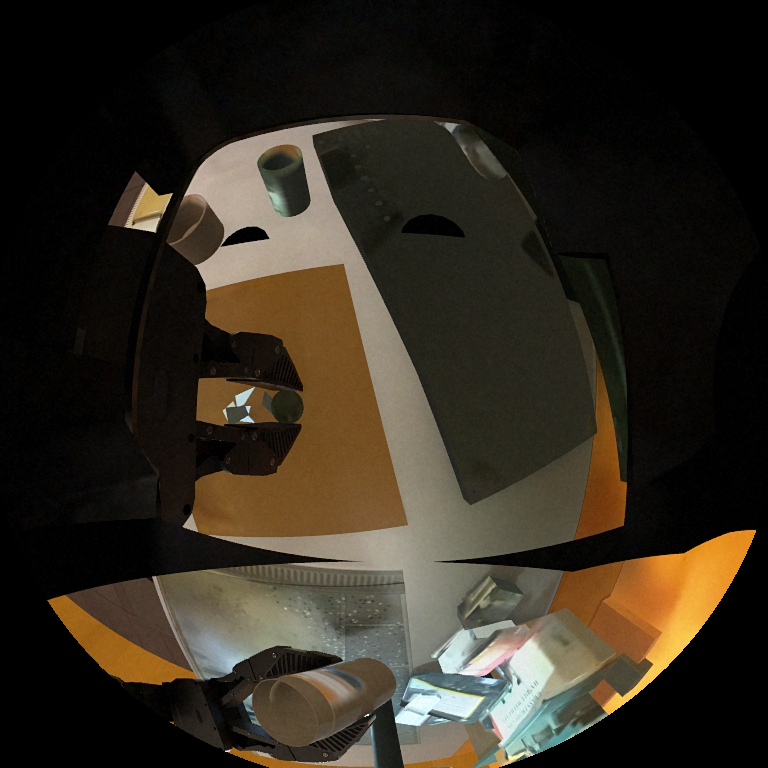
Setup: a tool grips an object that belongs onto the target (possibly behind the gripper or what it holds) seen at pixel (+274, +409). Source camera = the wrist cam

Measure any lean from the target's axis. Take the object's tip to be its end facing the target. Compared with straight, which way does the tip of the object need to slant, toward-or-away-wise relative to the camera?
Away from the camera
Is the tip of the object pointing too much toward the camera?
Yes
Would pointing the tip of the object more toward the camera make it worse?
Yes
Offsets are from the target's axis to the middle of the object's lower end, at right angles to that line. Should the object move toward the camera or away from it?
away
